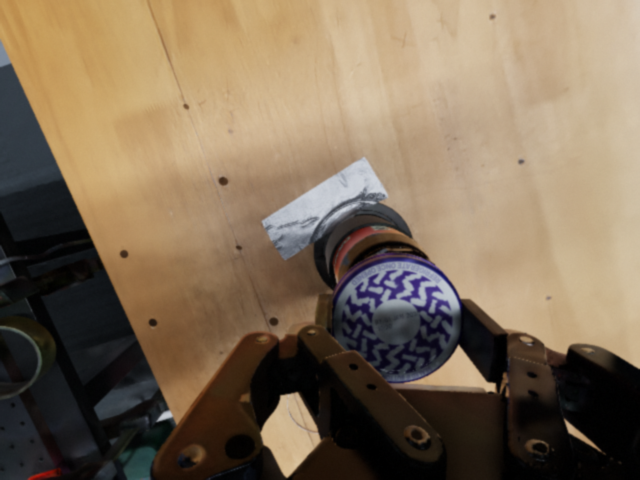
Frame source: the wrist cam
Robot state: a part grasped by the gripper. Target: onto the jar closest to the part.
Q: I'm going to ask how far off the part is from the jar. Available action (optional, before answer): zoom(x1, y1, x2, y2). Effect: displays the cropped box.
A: zoom(260, 170, 510, 420)
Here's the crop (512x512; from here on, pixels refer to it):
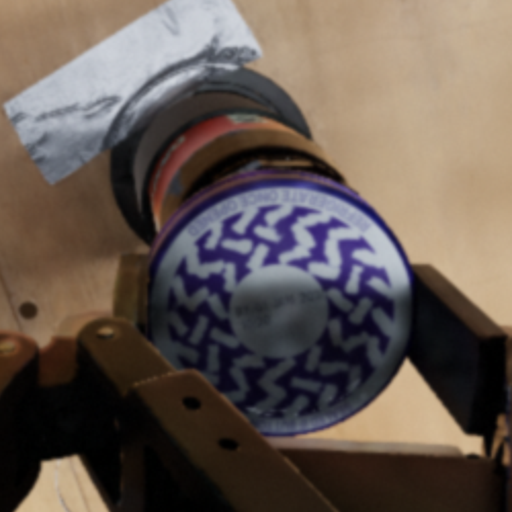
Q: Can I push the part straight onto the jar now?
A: No. Tilt the part's rear end 4° right, pivoting on its leading end. Shift the part 11 mm right and 2 mm toward the bottom of the picture. Then guide it straight on.
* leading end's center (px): (272, 298)
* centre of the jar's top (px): (281, 259)
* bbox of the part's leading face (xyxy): [139, 168, 406, 419]
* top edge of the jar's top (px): (286, 162)
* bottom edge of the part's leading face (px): (267, 419)
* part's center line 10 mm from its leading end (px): (279, 314)
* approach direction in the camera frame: [-0.01, -0.17, 0.98]
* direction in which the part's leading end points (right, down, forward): [0.05, -0.16, 0.99]
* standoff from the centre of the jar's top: 34 mm
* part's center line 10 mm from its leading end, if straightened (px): (282, 315)
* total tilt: 4°
